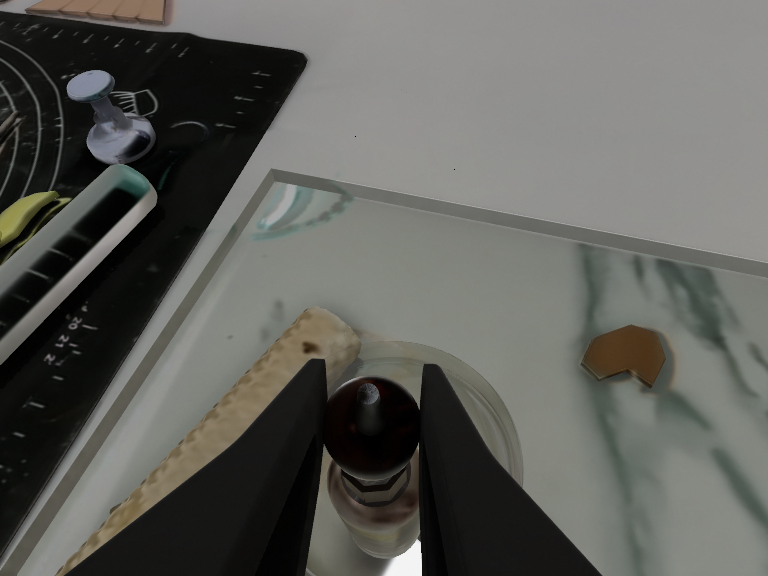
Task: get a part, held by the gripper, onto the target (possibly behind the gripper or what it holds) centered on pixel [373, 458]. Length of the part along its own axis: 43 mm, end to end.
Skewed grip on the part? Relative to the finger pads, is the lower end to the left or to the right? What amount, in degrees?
0 degrees
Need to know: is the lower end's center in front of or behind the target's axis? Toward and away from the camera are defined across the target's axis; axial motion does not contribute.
Behind
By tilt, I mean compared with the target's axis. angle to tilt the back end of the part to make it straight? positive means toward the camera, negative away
-11°
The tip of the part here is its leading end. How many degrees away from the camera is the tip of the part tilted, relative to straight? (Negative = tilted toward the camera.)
11°
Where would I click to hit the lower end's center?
(372, 433)
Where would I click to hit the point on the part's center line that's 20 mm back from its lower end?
(370, 418)
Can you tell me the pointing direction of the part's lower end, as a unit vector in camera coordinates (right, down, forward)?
[0.00, 0.40, 0.92]
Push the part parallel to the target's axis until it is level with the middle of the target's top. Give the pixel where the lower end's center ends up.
(373, 440)
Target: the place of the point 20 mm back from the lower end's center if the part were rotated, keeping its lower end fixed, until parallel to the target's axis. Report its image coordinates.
(365, 400)
